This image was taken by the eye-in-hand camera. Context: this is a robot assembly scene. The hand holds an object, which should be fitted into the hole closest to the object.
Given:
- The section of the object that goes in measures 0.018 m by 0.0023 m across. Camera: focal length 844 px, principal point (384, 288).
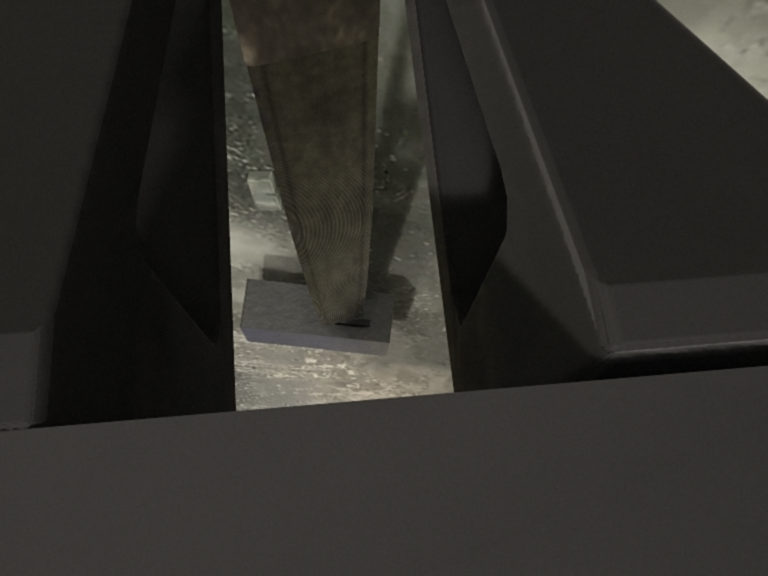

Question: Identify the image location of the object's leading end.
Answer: (341, 319)
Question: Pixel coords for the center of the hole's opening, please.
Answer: (346, 321)
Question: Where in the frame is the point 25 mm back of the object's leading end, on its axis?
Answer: (340, 304)
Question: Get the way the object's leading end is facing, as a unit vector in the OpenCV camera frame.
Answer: [-0.02, 0.26, 0.97]
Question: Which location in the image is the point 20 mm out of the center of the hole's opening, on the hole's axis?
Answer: (346, 309)
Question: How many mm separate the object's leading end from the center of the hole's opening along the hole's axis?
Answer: Can't tell exactly from nearly end-on: roughly 0 to 30 mm. A side view would help.
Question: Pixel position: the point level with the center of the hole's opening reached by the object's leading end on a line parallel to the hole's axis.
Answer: (342, 321)
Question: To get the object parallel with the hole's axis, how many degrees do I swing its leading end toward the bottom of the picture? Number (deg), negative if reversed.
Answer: 0
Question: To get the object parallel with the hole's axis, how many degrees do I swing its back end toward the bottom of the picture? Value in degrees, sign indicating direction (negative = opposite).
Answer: 0
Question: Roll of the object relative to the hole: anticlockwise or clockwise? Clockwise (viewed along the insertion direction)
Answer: Anticlockwise
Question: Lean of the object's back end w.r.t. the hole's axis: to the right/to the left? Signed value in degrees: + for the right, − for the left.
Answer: -1
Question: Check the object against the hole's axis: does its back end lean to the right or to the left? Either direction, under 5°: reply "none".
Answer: none
